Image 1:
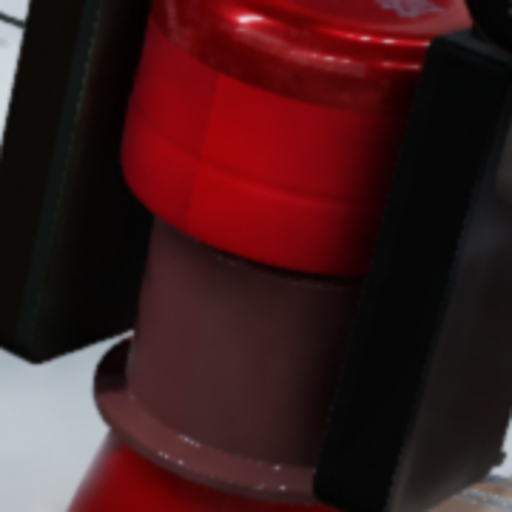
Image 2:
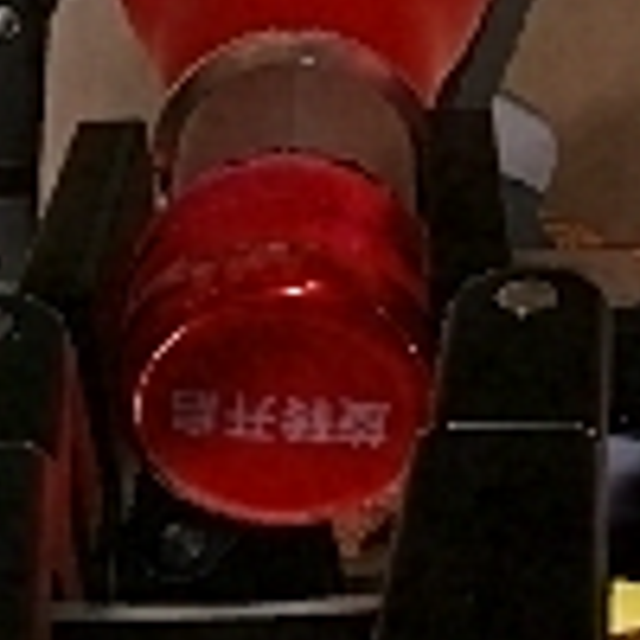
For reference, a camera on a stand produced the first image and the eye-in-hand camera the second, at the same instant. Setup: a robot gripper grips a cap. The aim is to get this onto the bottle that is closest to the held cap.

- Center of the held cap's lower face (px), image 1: (291, 197)
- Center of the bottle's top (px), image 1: (302, 219)
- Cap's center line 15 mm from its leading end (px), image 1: (328, 23)
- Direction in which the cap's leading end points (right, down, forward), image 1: [-0.24, 0.83, 0.51]
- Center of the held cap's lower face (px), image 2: (285, 285)
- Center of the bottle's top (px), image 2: (291, 257)
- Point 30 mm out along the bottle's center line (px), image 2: (285, 472)
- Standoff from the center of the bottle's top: 2.2 mm
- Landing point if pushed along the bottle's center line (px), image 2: (285, 272)
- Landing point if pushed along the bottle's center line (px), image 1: (285, 221)
